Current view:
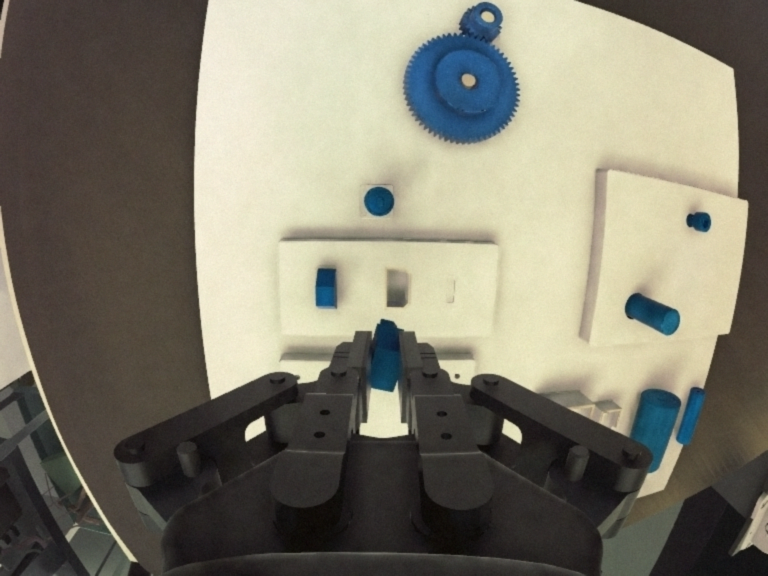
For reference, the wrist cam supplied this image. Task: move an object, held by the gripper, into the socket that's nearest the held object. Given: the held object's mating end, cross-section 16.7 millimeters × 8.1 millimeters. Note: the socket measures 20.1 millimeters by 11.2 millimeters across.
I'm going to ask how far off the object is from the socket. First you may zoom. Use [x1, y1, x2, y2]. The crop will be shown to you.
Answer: [310, 250, 490, 430]
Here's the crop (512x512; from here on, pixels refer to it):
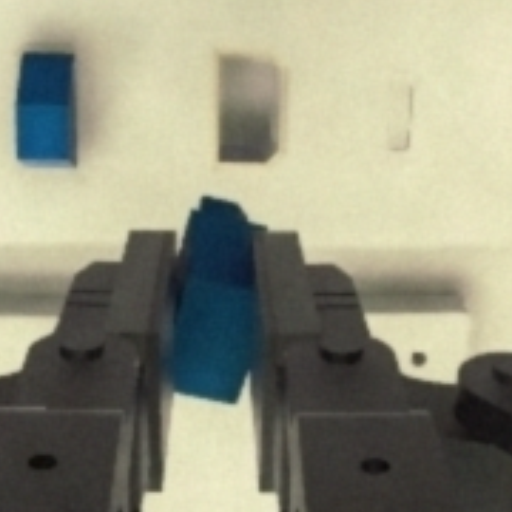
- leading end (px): (213, 243)
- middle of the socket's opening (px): (249, 109)
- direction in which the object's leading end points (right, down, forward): [0.01, -0.45, 0.89]
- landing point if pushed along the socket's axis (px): (203, 188)
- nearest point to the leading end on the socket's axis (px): (267, 152)
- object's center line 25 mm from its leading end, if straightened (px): (224, 304)
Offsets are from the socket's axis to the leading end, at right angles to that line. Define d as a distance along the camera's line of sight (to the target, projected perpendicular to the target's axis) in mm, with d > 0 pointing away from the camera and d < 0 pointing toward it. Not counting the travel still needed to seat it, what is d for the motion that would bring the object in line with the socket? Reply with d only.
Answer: -12.1
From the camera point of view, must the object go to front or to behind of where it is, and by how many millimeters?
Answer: To front, 12.1 mm
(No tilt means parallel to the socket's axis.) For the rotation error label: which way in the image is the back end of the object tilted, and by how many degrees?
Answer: Left, 7°
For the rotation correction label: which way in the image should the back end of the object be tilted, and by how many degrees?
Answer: Right, 7°
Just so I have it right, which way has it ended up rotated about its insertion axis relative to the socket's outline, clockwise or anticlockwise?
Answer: Clockwise
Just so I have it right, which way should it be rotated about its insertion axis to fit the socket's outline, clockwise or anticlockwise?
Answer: Anticlockwise
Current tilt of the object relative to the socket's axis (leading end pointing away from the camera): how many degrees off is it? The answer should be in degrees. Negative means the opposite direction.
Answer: -12
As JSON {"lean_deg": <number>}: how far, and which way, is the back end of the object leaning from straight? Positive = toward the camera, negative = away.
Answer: {"lean_deg": -12}
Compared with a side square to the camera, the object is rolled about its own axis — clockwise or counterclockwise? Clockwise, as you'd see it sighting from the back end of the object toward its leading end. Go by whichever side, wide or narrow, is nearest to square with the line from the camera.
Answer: clockwise
